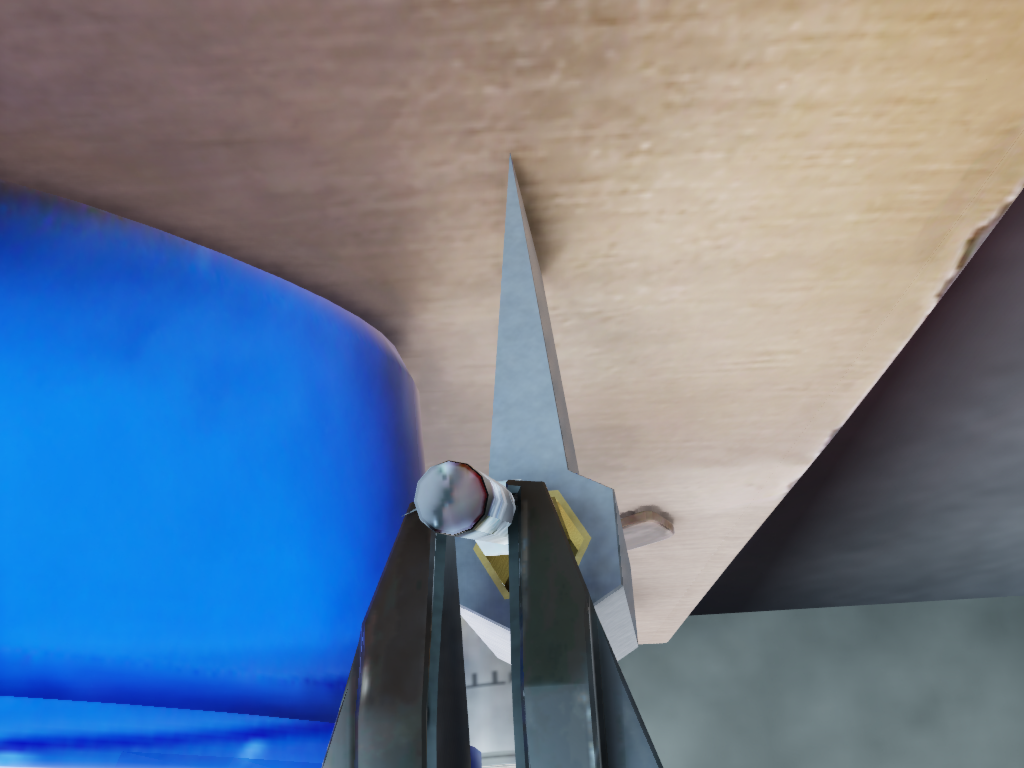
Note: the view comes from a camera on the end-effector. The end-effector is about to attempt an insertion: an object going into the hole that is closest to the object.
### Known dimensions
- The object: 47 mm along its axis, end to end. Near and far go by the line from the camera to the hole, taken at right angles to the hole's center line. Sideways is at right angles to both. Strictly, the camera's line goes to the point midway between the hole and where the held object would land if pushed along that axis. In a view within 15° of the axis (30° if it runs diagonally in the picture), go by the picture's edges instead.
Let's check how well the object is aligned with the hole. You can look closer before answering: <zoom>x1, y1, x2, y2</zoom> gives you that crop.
<zoom>330, 300, 660, 630</zoom>
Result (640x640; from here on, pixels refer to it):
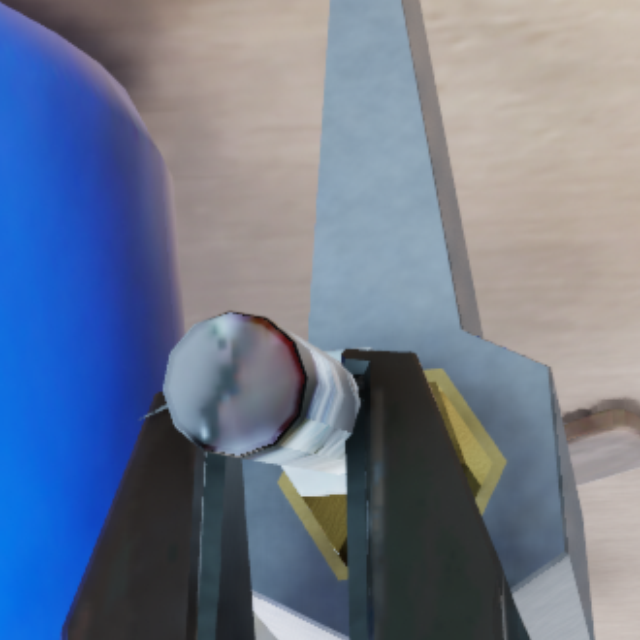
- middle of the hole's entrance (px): (391, 472)
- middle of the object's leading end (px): (342, 423)
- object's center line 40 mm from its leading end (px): (254, 391)
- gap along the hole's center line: 0.0081 m
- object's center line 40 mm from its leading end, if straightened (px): (226, 200)
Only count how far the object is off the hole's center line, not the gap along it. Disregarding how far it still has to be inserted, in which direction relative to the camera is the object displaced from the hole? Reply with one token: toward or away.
away
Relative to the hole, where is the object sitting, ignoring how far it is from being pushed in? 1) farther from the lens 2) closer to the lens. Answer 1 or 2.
1
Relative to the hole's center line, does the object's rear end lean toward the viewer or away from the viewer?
toward
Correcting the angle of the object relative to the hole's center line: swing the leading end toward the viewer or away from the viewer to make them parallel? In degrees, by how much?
toward, 15°
